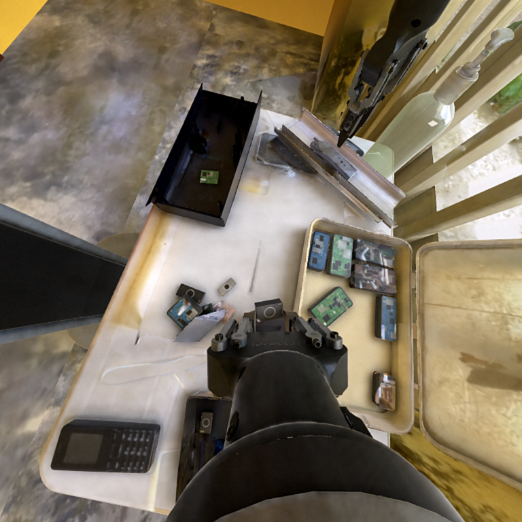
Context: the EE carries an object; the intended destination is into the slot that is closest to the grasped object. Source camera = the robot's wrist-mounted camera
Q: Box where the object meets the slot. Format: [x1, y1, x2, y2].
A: [210, 270, 310, 370]
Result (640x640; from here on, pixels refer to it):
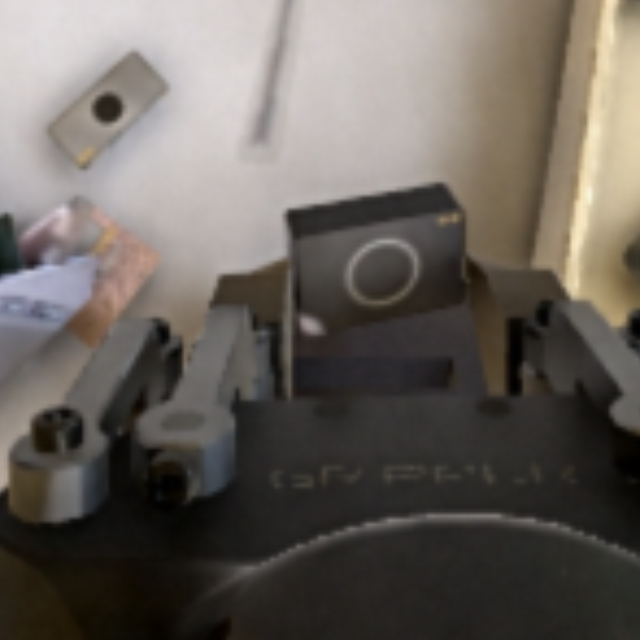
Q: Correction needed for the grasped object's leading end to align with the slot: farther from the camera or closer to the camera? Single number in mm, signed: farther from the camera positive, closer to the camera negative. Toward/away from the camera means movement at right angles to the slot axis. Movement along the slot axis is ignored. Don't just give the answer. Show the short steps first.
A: Leading end at [377, 305], slot at [372, 372]
Gap along the axis ≈ 16.0 mm
Pushed straight in, it lands at [373, 373]
Its miss has a component of 0.6 px closer to the camera
Scale that way ≈ 2.69 px/mm
Offset = 0.6 / 2.69 = 0.2 mm
Answer: +0.2
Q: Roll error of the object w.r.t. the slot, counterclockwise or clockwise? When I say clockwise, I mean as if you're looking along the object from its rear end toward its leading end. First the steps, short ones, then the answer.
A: Across its leading end, its midline runs from [294, 322] to [457, 289]
Matched to the slot, that would run from [293, 312] to [461, 299]
So it's rolled about 10° counterclockwise
Answer: Counterclockwise
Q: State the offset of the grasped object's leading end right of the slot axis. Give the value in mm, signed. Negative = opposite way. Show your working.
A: Leading end at [377, 305], slot at [372, 372]
Gap along the axis ≈ 16.0 mm
Pushed straight in, it lands at [373, 373]
Its miss has a component of 0.9 px right
Scale that way ≈ 4.64 px/mm
Offset = 0.9 / 4.64 = 0.2 mm
Answer: +0.2
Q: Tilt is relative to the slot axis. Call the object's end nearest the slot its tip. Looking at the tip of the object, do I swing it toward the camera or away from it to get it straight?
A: Toward
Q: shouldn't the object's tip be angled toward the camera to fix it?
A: yes
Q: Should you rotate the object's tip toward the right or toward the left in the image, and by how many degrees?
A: Toward the left, 5°
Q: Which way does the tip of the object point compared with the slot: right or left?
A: Right
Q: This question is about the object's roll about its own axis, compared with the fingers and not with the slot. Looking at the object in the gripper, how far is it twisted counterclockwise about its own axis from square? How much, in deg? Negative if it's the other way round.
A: +14
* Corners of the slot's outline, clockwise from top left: [286, 356], [451, 358], [461, 389], [288, 388]
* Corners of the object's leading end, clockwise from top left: [289, 306], [448, 275], [466, 305], [300, 338]
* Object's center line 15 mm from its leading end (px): [374, 245]
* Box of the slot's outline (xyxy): [286, 356, 461, 389]
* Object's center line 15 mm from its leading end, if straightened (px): [381, 240]
